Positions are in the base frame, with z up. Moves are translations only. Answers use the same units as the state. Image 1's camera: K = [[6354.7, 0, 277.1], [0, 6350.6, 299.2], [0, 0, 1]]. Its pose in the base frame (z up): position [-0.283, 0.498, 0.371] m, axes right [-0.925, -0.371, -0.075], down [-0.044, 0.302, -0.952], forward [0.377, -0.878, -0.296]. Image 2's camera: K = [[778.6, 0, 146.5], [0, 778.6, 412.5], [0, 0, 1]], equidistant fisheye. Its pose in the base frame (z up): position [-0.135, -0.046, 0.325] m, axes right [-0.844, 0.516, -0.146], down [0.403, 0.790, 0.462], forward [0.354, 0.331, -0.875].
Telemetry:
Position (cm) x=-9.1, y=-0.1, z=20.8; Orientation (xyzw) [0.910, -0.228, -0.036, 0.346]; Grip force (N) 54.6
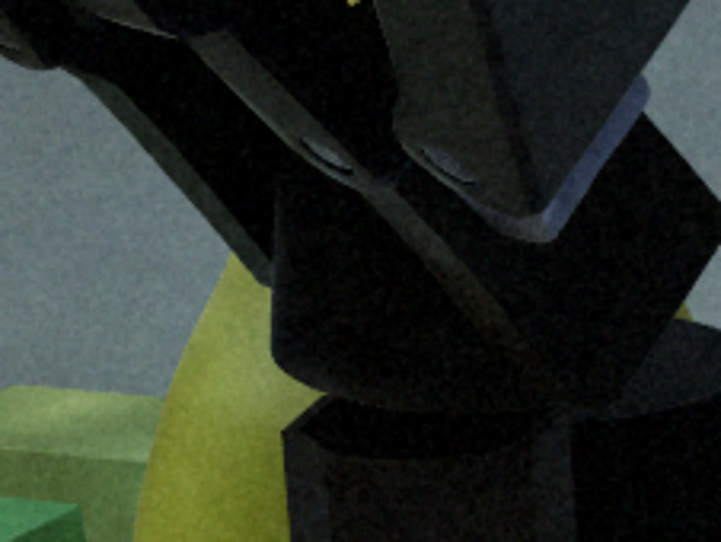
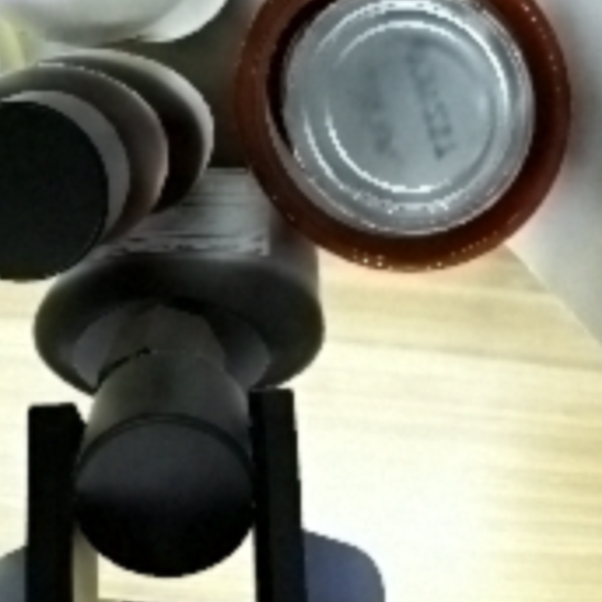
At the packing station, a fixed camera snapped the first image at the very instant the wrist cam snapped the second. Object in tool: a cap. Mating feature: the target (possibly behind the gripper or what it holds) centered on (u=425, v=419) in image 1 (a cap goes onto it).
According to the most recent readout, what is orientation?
[0.910, -0.228, -0.036, 0.346]

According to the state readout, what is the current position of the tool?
x=-9.1, y=-0.1, z=20.8

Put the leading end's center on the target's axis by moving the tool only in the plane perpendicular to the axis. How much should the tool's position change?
x=0.3, y=-0.2, z=0.0
